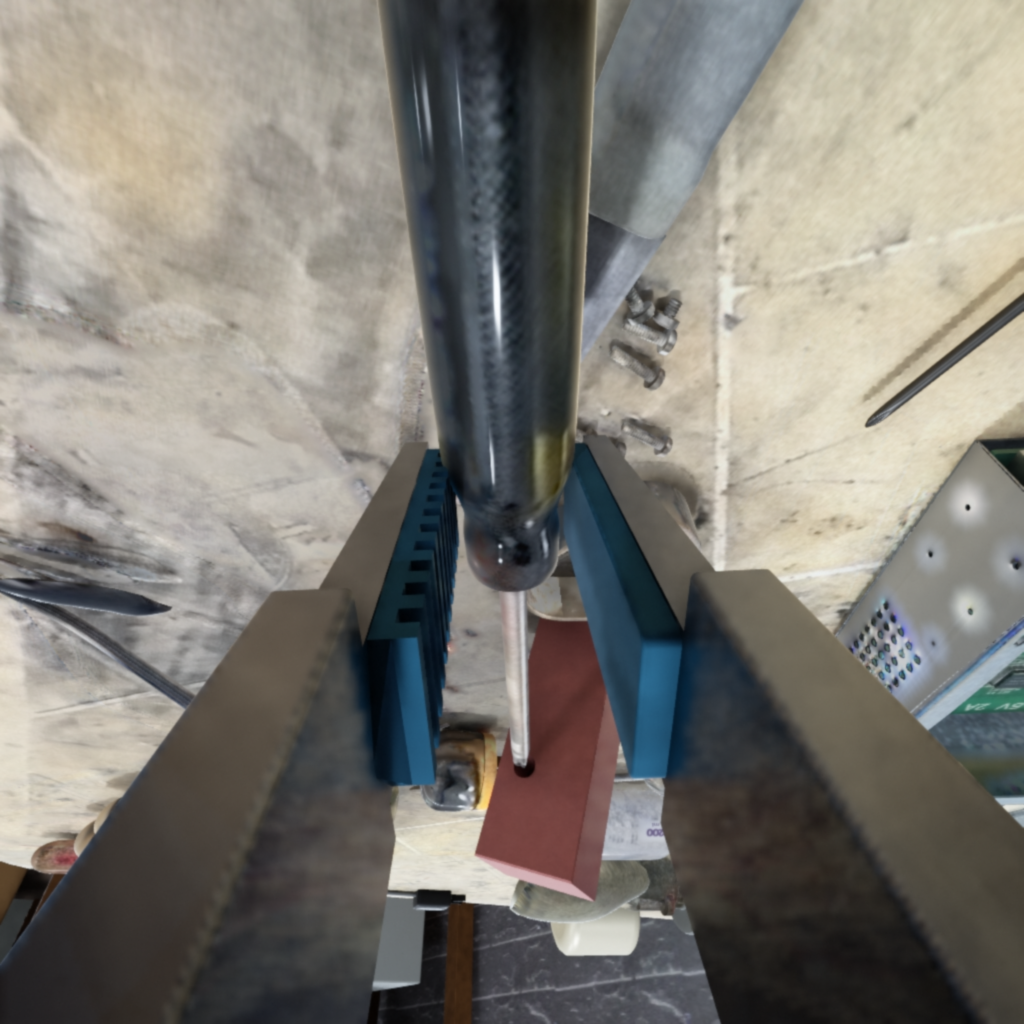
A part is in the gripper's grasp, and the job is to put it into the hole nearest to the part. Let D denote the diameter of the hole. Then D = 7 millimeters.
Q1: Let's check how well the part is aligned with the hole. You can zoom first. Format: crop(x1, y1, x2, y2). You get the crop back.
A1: crop(450, 730, 560, 840)
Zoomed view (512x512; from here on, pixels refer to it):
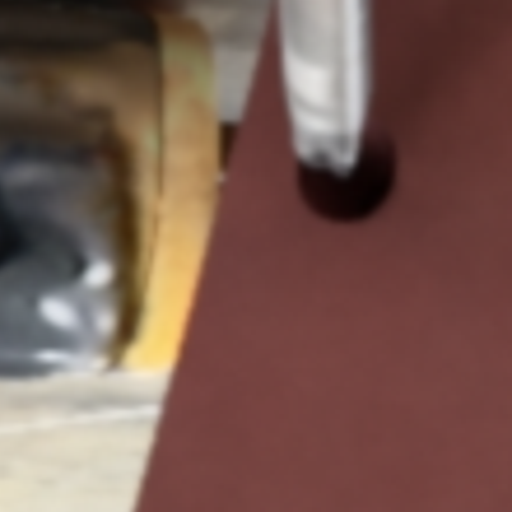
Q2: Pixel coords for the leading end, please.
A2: (332, 160)
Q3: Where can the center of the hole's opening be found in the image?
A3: (346, 166)
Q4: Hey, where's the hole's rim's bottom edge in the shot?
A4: (347, 224)
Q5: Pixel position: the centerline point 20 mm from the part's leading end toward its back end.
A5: (327, 37)
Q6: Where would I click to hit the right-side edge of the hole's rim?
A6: (398, 160)
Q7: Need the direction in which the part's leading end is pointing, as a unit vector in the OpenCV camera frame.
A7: [0.03, 0.69, 0.72]
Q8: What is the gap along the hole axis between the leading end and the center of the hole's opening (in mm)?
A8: 2.3 mm
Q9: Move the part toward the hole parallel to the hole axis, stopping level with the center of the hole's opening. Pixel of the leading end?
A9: (343, 171)
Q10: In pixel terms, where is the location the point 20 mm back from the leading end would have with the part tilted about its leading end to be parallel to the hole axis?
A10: (230, 48)
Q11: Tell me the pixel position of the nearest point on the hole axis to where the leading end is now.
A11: (336, 155)
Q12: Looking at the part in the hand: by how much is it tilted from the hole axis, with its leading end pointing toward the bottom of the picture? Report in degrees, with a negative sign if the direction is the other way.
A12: 0.6
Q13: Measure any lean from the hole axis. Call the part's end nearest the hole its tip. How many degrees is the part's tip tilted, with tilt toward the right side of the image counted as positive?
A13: -17.0°
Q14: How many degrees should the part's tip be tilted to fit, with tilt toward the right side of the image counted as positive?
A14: 17.0°
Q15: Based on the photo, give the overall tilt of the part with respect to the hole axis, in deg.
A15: 17.0 deg
